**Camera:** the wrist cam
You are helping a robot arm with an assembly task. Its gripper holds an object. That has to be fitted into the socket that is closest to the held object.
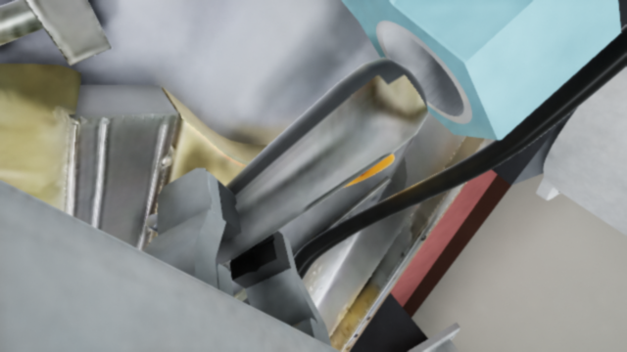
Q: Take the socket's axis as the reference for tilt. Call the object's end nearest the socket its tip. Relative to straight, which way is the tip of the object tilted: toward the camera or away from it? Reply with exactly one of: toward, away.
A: toward

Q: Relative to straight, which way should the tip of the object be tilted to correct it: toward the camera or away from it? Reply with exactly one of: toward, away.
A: away

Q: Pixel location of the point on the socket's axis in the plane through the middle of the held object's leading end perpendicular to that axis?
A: (418, 77)

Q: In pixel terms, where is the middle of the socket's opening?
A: (421, 74)

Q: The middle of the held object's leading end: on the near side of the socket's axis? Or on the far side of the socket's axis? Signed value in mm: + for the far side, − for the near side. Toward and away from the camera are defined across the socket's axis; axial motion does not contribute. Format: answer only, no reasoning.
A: 3.7

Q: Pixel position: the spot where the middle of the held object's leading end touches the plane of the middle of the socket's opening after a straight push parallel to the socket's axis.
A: (418, 76)

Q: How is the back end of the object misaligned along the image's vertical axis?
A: Tilted up

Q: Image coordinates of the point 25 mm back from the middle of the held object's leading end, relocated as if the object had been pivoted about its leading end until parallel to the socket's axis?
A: (355, 133)

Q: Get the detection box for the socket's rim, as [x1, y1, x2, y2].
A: [383, 29, 463, 116]

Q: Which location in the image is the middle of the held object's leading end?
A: (415, 78)

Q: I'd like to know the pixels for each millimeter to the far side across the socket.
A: 1.0

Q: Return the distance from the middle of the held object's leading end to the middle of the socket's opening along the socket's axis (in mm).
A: 1.2

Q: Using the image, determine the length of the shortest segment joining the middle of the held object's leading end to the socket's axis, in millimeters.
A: 3.7
